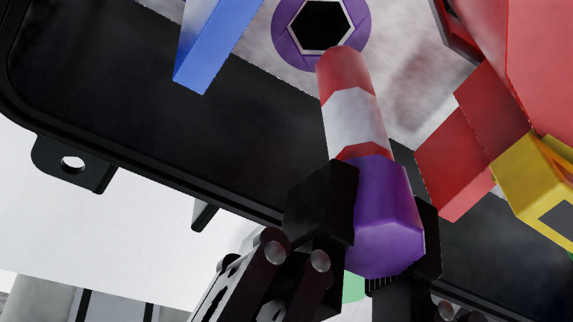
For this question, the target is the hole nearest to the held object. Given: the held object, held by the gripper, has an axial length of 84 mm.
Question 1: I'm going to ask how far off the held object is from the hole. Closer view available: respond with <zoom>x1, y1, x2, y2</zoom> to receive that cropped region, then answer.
<zoom>240, 0, 430, 190</zoom>
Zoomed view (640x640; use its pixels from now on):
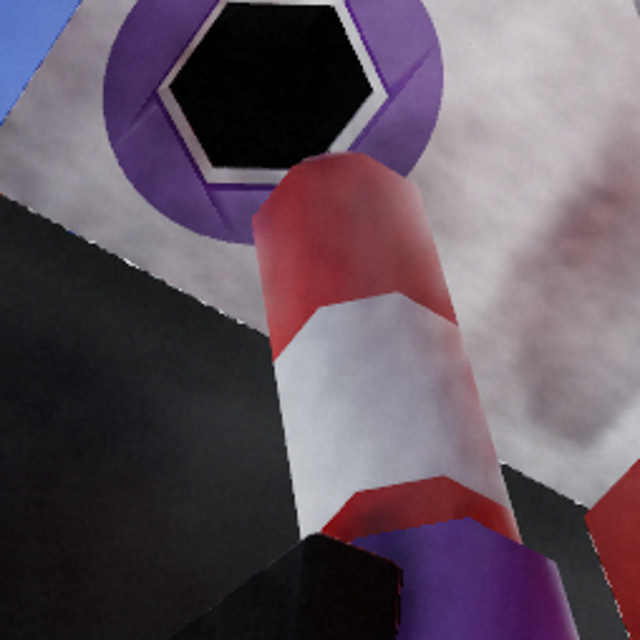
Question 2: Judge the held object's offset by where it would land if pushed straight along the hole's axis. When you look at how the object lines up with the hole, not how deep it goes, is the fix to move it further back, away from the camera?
No
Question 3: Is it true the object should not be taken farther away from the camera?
Yes
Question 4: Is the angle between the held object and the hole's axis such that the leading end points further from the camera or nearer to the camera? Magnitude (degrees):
nearer, 1 deg
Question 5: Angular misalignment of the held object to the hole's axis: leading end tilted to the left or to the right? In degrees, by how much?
right, 2 deg
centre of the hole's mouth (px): (272, 96)
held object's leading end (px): (328, 182)
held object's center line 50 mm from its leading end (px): (401, 511)
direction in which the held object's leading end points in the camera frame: [-0.04, -0.65, 0.76]
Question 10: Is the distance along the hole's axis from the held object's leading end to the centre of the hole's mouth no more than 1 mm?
no
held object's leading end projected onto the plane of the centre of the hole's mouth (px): (320, 155)
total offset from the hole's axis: 8.1 mm
